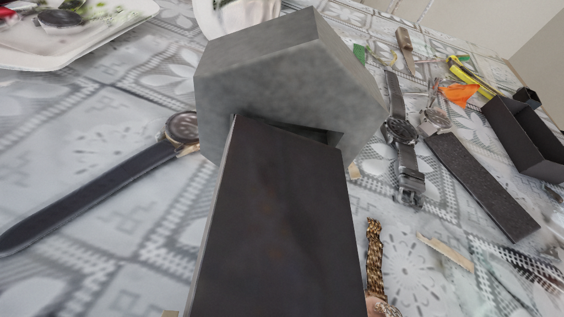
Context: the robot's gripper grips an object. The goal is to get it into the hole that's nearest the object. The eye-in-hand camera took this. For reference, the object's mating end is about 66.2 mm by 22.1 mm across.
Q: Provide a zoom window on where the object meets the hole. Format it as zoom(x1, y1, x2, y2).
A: zoom(170, 17, 470, 317)
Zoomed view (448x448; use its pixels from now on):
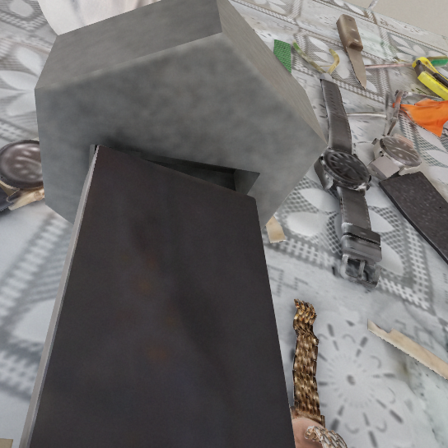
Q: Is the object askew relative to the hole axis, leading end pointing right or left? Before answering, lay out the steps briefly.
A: Leading end at (171, 189)
50 mm back along its center line: (164, 310)
If it were straight, that would be at (171, 309)
The difference has a component of 6.6 px left
At about 3.2 px/mm, that's 6.6 / 3.2 = 2.1 mm
Its tail end leans asin(2.1 / 50) = 2° that way, so its leading end points right
Final answer: right
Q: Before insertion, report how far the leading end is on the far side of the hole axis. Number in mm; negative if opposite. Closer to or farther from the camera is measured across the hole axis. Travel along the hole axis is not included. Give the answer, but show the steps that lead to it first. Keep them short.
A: Leading end at (171, 189), hole at (172, 179)
Gap along the axis ≈ 5.2 mm
Pushed straight in, it lands at (171, 179)
Its miss has a component of 0.3 px farther from the camera
Scale that way ≈ 1.66 px/mm
Offset = 0.3 / 1.66 = 0.2 mm
Final answer: 0.2
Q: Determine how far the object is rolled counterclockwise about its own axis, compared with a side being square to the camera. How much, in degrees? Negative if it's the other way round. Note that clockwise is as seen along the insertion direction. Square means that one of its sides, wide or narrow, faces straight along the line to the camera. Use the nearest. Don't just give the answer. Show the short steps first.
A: Across its leading end, its midline runs from (91, 162) to (241, 211)
Square to the camera, that would run from (89, 184) to (253, 193)
So it's rolled about 22° clockwise
Final answer: -22
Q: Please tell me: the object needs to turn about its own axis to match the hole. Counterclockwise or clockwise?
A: counterclockwise
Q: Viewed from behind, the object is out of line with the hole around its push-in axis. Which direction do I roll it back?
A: Counterclockwise
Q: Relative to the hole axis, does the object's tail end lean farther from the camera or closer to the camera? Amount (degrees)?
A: 0°
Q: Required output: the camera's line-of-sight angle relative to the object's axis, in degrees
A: 49
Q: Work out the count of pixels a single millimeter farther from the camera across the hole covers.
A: 1.7
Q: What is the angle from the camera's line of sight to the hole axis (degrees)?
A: 47
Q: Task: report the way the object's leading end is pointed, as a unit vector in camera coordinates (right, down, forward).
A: [0.05, -0.80, 0.60]
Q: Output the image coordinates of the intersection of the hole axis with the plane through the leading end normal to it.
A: (172, 188)
